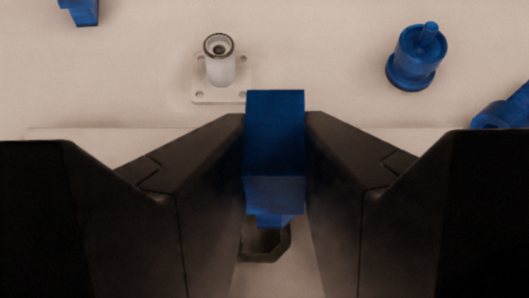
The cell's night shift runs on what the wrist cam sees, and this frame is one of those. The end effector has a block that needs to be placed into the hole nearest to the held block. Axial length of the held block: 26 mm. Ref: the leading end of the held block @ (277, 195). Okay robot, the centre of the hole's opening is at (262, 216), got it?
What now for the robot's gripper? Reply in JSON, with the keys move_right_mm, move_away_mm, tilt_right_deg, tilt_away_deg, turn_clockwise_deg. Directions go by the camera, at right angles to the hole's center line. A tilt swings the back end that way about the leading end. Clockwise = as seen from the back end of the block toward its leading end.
{"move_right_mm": -3.2, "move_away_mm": -3.3, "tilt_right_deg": 5, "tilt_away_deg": -9, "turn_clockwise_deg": 0}

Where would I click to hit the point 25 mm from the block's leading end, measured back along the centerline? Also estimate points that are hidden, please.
(274, 131)

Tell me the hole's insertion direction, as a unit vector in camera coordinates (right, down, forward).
[-0.02, 0.42, 0.91]

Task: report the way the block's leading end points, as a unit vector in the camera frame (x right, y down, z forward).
[0.05, 0.57, 0.82]

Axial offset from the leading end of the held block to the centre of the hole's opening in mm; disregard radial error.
6.6 mm

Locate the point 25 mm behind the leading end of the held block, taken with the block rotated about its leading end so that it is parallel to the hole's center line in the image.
(283, 150)

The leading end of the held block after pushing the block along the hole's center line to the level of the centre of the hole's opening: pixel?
(276, 204)

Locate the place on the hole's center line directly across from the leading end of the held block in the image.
(262, 207)
